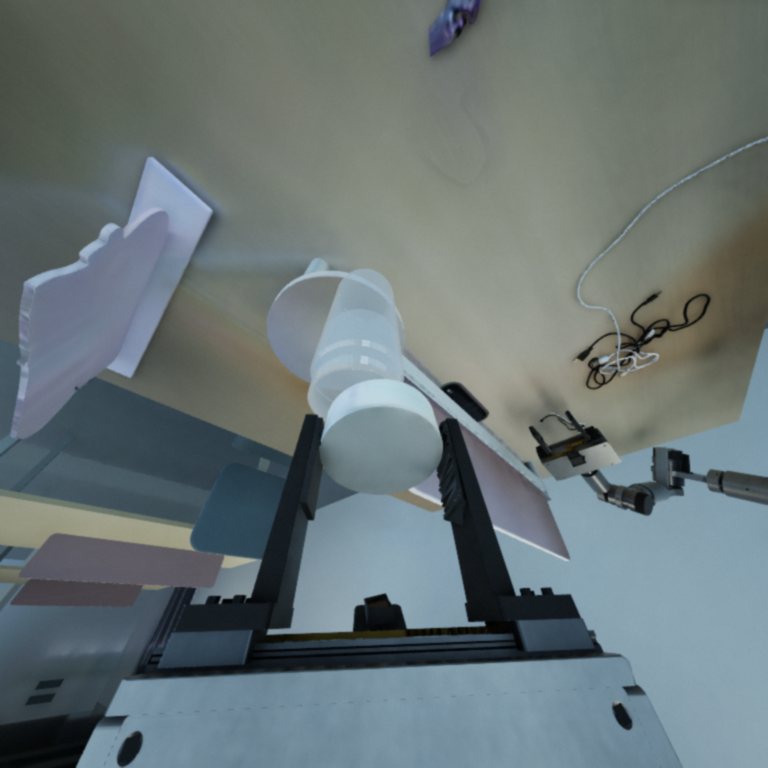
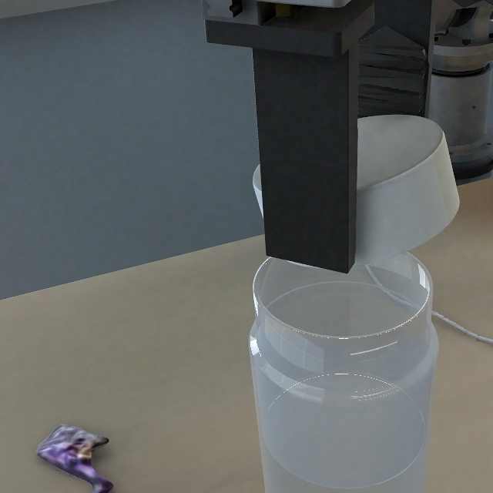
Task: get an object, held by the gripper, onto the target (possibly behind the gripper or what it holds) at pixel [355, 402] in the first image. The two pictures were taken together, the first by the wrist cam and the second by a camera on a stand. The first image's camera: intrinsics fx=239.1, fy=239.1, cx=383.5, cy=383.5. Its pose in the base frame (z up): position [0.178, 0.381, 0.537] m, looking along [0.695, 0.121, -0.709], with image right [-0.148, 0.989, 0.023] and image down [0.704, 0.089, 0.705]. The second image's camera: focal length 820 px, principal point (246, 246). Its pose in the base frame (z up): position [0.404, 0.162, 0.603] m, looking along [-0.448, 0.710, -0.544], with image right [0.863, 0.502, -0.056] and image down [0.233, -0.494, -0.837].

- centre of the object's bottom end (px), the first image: (380, 425)
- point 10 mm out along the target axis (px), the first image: (354, 414)
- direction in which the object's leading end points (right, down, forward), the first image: [-0.04, -0.50, 0.86]
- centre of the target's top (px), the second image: (341, 282)
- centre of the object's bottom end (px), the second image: (362, 218)
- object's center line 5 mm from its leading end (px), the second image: (359, 206)
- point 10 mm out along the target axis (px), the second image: (342, 259)
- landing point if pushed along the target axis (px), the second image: (362, 258)
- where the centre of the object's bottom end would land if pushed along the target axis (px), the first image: (380, 405)

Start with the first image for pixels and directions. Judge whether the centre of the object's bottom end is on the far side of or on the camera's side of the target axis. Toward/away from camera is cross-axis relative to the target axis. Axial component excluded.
far side

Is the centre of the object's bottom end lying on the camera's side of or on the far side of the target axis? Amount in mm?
far side, 1.7 mm

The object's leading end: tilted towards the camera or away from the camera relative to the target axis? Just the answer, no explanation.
away

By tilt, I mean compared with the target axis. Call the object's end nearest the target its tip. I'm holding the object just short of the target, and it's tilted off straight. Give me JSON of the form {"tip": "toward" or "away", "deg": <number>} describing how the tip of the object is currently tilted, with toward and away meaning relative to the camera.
{"tip": "away", "deg": 15}

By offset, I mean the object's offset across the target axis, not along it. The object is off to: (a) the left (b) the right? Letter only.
b

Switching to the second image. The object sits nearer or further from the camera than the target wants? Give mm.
Further, 15.9 mm.

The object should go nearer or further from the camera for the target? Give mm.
Nearer, 15.9 mm.
